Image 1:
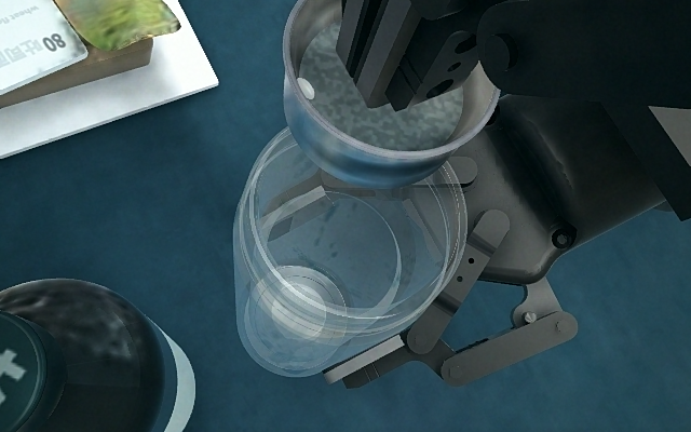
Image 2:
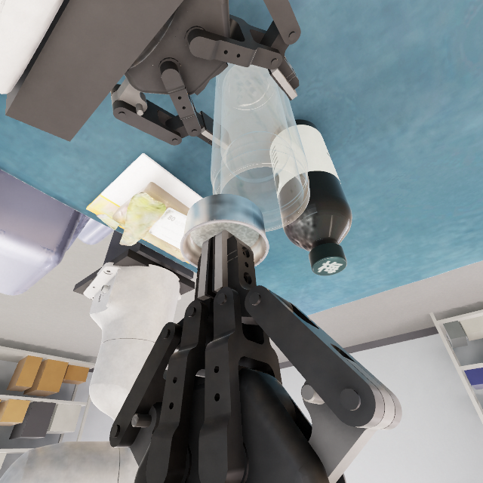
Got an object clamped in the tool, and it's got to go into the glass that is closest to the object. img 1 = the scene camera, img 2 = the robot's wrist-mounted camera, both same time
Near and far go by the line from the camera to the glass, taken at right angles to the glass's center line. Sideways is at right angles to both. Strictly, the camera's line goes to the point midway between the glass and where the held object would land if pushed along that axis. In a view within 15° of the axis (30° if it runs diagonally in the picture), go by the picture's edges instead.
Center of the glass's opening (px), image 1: [359, 207]
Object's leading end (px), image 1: [374, 105]
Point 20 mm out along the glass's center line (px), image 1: [377, 178]
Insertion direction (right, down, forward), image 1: [-0.18, 0.32, 0.93]
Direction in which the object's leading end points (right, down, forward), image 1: [-0.18, 0.33, 0.93]
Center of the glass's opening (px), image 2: [261, 202]
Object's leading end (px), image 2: [225, 222]
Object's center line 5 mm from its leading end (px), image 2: [225, 228]
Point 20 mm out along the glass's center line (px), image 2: [264, 225]
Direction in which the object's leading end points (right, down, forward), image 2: [-0.03, -0.79, 0.61]
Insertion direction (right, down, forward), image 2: [-0.04, -0.79, 0.61]
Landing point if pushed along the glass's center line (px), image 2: [225, 207]
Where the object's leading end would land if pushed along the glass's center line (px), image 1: [364, 128]
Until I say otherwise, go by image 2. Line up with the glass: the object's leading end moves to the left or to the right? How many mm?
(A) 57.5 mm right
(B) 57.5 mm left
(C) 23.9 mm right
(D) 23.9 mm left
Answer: C
